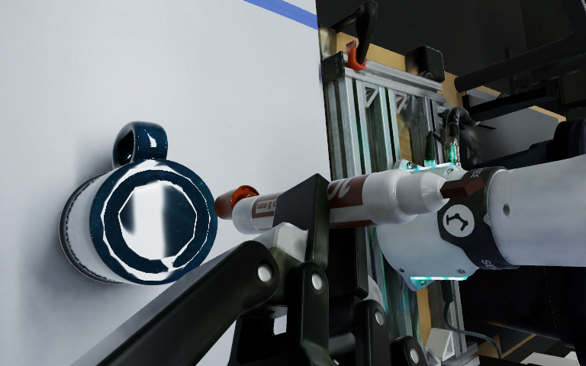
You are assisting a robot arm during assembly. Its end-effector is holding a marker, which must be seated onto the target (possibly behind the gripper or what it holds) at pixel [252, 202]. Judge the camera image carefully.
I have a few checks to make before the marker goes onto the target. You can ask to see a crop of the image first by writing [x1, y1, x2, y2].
[190, 160, 290, 260]
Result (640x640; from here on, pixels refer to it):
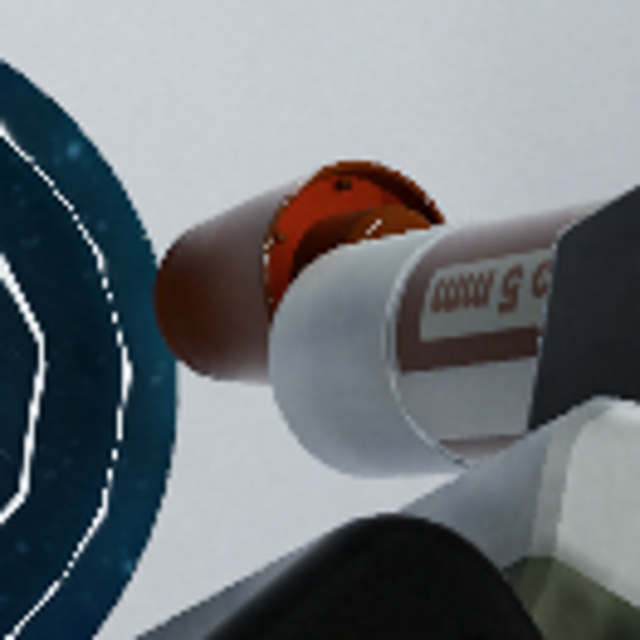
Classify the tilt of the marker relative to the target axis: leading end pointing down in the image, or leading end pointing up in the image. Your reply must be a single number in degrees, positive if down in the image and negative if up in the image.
0
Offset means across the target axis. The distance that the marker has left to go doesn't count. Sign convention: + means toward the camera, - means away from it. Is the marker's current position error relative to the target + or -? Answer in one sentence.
The error is +.
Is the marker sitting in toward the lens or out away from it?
in
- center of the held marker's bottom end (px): (369, 360)
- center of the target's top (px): (403, 269)
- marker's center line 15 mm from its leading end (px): (480, 346)
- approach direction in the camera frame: [-0.64, 0.14, 0.76]
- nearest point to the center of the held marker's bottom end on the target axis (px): (412, 267)
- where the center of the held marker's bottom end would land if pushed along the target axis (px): (359, 362)
